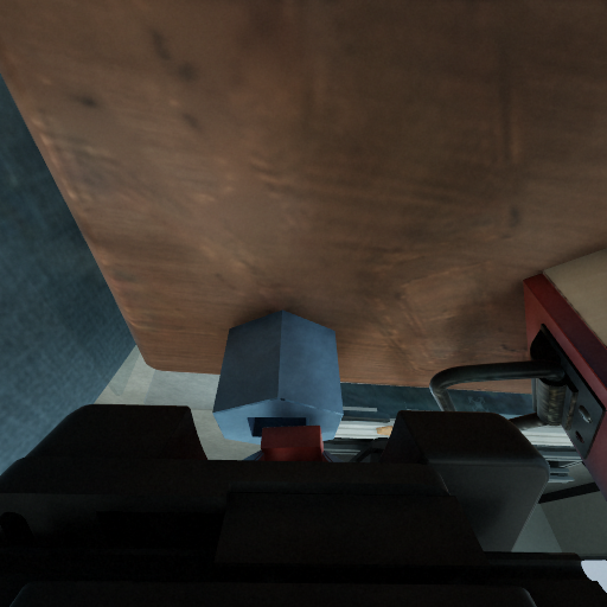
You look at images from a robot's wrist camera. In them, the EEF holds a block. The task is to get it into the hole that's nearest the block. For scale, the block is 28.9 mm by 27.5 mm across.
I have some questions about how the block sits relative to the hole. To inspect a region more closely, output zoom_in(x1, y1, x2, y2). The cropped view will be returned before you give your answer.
zoom_in(170, 340, 360, 530)
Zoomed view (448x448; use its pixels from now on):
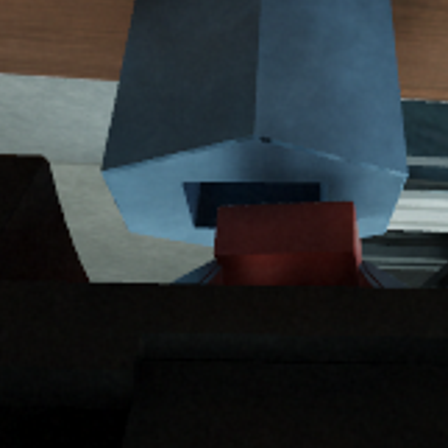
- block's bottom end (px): (293, 226)
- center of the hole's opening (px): (257, 207)
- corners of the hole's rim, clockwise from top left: (181, 181), (329, 182), (321, 229), (193, 228)
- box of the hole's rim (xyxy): [181, 181, 329, 229]
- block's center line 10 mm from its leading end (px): (292, 275)
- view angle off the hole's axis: 71.2°
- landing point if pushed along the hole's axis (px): (293, 204)
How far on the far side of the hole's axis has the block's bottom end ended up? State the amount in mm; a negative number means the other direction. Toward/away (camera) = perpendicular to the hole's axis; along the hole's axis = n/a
-2.1
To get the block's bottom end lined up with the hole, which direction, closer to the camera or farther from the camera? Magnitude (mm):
2.1 mm farther
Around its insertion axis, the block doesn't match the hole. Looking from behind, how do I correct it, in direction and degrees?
Clockwise by 8.9°
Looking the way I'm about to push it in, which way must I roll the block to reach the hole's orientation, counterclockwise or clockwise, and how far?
Clockwise, 8.9°.
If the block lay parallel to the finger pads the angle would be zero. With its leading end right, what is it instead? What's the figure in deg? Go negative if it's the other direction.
-0.1
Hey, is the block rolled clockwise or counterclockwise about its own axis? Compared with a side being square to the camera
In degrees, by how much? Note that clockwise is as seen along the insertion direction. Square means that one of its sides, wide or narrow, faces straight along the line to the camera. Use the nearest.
8.1° counterclockwise
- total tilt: 3.0°
